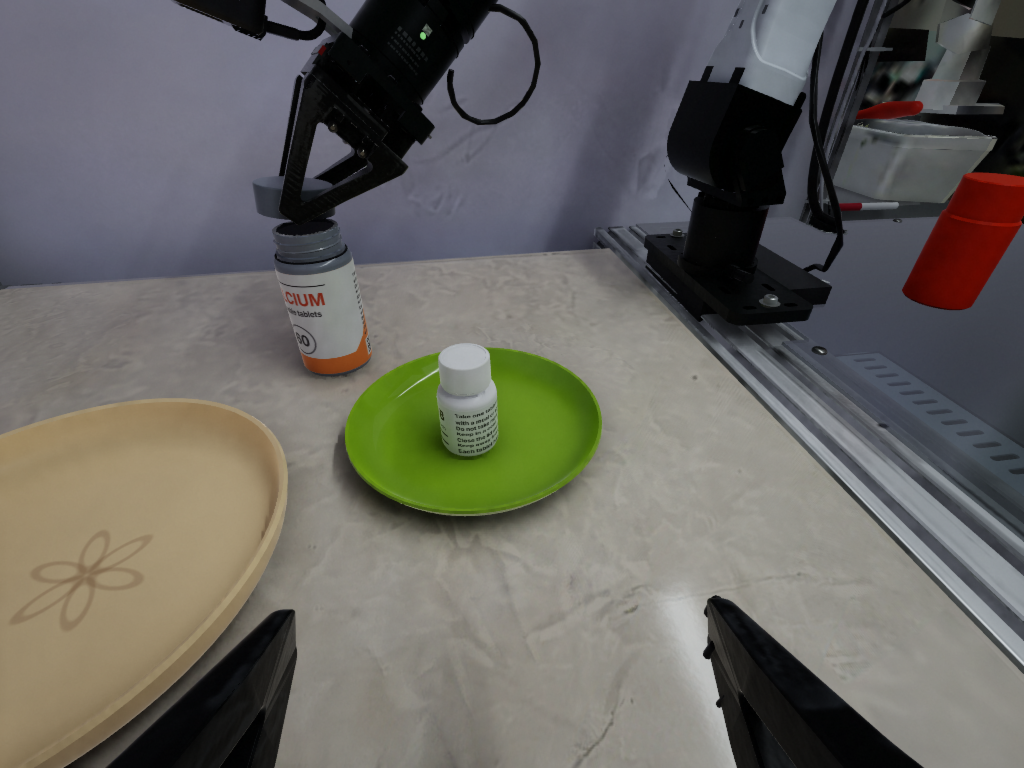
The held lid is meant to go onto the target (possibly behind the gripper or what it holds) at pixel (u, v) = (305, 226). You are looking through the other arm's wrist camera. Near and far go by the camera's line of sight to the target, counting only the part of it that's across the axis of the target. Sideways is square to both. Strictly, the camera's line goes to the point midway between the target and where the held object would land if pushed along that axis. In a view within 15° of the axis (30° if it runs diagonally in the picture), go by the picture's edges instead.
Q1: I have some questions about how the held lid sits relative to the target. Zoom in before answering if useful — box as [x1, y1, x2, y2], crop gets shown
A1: [230, 140, 380, 290]
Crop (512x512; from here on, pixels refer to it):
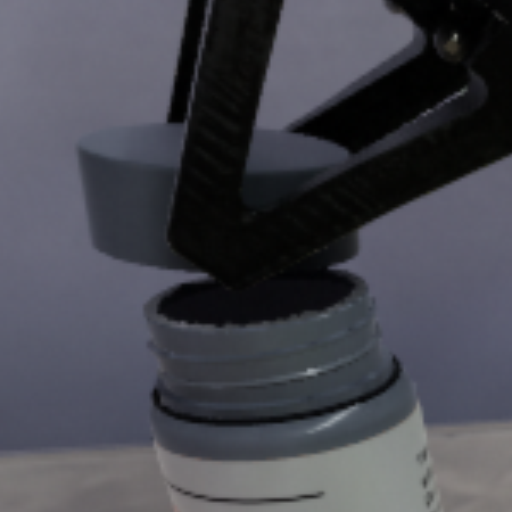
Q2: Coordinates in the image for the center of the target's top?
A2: (257, 294)
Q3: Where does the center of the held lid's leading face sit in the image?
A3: (228, 243)
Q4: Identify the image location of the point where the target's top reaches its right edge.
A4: (367, 281)
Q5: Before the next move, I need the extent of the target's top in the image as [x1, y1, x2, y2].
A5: [143, 264, 367, 328]
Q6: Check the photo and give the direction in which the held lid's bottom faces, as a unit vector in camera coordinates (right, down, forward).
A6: [-0.11, 0.85, 0.52]
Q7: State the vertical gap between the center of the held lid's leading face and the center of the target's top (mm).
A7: 5.4 mm
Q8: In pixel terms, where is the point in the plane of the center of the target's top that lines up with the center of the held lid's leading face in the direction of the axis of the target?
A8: (236, 271)
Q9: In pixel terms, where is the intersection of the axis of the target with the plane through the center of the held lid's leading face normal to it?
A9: (249, 266)
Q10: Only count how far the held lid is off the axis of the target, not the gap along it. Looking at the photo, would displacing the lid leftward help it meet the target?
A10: No
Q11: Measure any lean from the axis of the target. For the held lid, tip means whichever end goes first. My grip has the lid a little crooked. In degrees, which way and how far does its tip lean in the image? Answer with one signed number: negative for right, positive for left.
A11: 8°
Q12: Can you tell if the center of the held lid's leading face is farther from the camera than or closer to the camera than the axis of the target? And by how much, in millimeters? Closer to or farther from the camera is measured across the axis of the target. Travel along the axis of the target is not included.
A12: Hard to tell from this view: somewhere between 14.0 mm farther and 24.0 mm farther. I'd look again from closer, or from another side.
